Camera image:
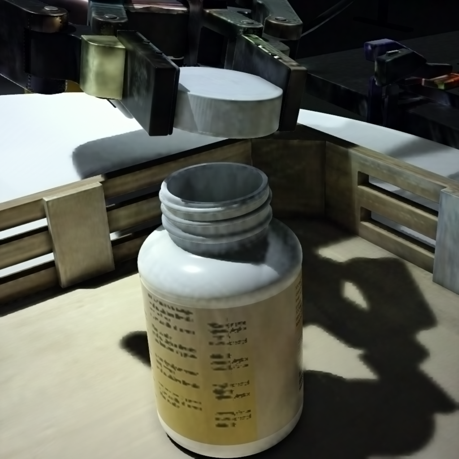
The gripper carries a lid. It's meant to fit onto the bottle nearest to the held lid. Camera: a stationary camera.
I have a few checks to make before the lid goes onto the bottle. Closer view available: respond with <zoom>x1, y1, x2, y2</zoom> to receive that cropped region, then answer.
<zoom>90, 0, 320, 230</zoom>
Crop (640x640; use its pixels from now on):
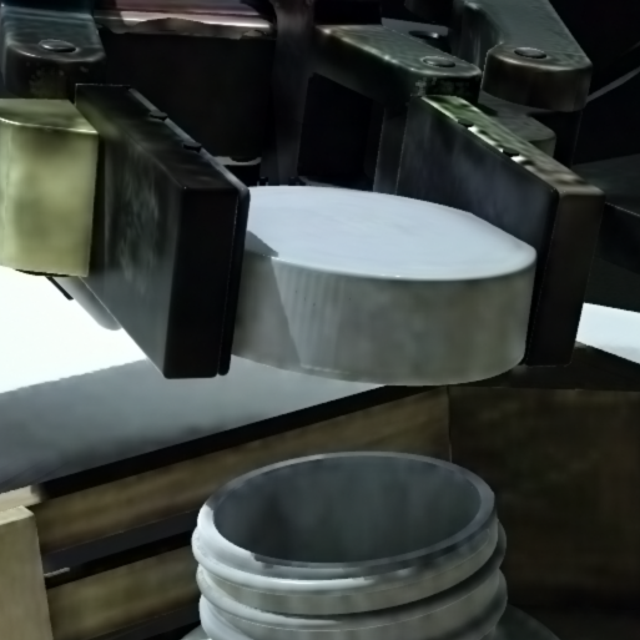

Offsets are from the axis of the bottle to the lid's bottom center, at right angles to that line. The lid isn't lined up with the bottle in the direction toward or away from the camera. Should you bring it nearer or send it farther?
Nearer

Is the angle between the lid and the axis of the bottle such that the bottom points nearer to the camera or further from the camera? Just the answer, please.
nearer

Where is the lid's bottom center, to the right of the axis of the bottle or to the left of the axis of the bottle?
right

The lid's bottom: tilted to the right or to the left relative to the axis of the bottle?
left

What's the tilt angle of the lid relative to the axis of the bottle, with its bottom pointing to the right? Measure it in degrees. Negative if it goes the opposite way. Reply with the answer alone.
-10.3

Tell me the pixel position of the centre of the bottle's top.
[348, 506]

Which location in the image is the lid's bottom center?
[351, 329]

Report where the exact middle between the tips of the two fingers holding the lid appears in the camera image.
[400, 288]

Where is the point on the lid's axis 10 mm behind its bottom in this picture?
[361, 242]

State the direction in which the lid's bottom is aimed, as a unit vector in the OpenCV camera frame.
[-0.12, 0.90, 0.42]

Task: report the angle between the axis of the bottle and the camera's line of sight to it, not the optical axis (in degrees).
66.9°

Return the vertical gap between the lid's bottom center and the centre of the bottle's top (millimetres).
19.7 mm

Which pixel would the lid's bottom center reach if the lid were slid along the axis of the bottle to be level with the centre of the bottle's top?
[361, 488]

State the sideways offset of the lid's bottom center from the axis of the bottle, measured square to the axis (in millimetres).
5.4 mm
